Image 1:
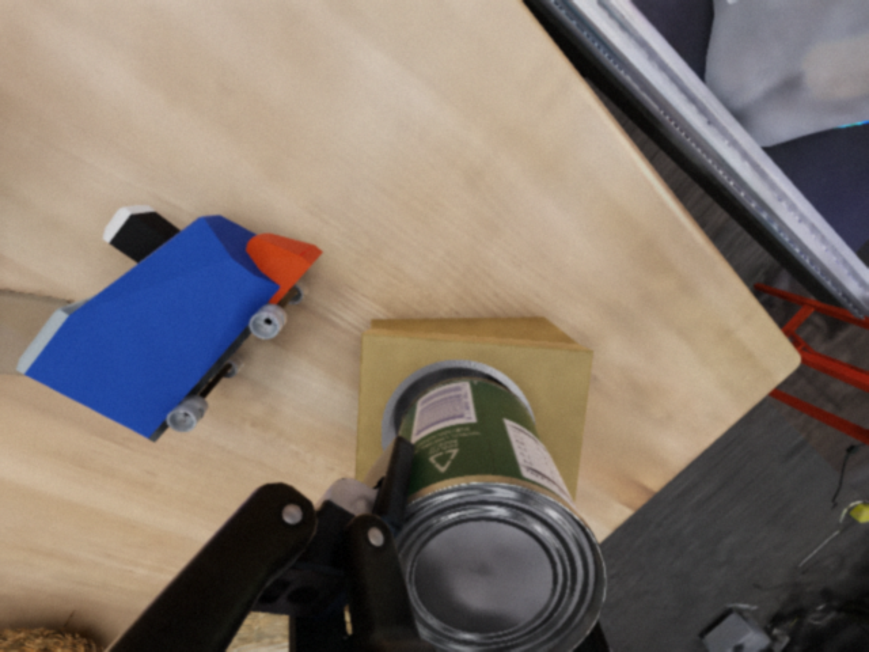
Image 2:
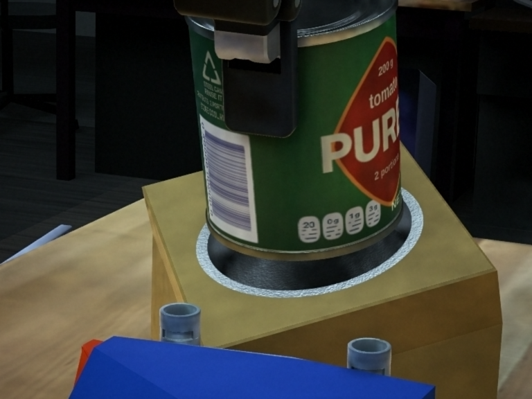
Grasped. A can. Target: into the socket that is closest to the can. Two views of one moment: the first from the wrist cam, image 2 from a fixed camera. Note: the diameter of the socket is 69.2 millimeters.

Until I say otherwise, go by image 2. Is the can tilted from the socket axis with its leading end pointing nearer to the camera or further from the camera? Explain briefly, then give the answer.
If it were straight, the can would be seen about 59° from end-on
It's seen about 62° from end-on
Its back end leans 62 - 59 = 3° further from the camera, so its leading end points nearer to the camera
So: nearer
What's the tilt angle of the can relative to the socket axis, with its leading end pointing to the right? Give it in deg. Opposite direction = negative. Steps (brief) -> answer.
Leading end at (304, 212)
30 mm back along its center line: (299, 131)
If it were straight, that would be at (290, 134)
The difference has a component of 8.9 px to the right
At about 3.07 px/mm, that's 8.9 / 3.07 = 2.9 mm
Its back end leans asin(2.9 / 30) = 6° that way, so its leading end points to the left
So: -6
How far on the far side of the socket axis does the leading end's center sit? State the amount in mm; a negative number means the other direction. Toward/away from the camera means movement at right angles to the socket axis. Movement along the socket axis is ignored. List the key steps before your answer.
Image 2: leading end at (304, 212), socket at (308, 230)
Image 1: leading end at (466, 441), socket at (457, 435)
Let g be the gap along the axis, d the offset away from image 2's camera, and s the offset to the right in image 2
s ≈ -0.3 mm
In image 2 it looks 6.3 mm out along the axis: 0.85 g + 0.53 d = 6.3
In image 1 it looks 4.3 mm across the axis (right is positive): 0.96 d - 0.27 s = 4.3
Solving: g = 4.7 mm, d = 4.4 mm
So: 4.4
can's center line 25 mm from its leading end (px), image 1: (470, 474)
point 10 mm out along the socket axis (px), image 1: (457, 444)
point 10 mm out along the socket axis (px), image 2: (304, 205)
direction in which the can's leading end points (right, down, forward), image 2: [0.07, 0.89, 0.46]
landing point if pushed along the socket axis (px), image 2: (306, 224)
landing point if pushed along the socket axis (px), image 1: (466, 437)
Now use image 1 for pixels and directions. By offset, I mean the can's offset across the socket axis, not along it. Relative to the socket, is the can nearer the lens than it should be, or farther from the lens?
Farther
